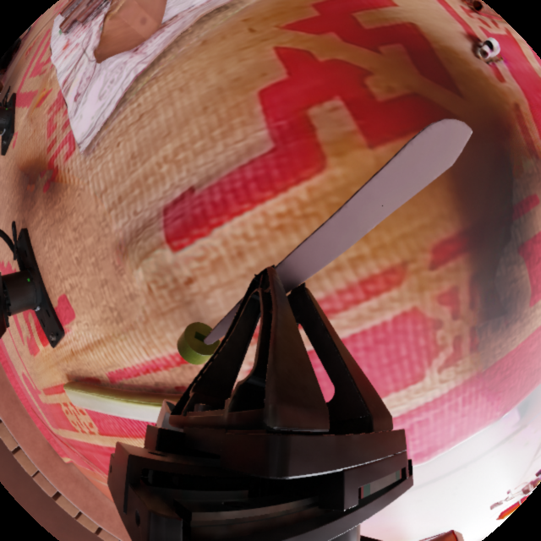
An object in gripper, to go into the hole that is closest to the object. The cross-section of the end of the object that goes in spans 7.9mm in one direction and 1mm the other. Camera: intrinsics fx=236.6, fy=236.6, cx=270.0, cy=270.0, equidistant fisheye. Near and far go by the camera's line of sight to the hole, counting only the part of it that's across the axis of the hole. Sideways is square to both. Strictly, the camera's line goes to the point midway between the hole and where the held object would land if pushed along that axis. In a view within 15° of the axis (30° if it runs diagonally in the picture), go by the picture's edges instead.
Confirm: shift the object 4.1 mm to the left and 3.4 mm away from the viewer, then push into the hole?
Not yet. Swing the object's back end 5° to the left and 4° away from the viewer, pivoting on its leading end. Twist it 6° clockwise, as seen from its back end. Then make that move, and push it straight in.
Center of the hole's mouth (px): (202, 338)
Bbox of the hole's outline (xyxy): [193, 331, 211, 345]
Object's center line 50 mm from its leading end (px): (245, 312)
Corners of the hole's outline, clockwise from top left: (195, 331), (211, 338), (209, 345), (193, 337)
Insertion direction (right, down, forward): [-0.60, 0.66, 0.46]
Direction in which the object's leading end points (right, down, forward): [-0.64, 0.57, 0.52]
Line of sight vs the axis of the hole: 40°
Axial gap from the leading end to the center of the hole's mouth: 2.1 mm
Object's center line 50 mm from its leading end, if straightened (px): (242, 303)
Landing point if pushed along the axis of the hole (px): (204, 344)
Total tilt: 7°
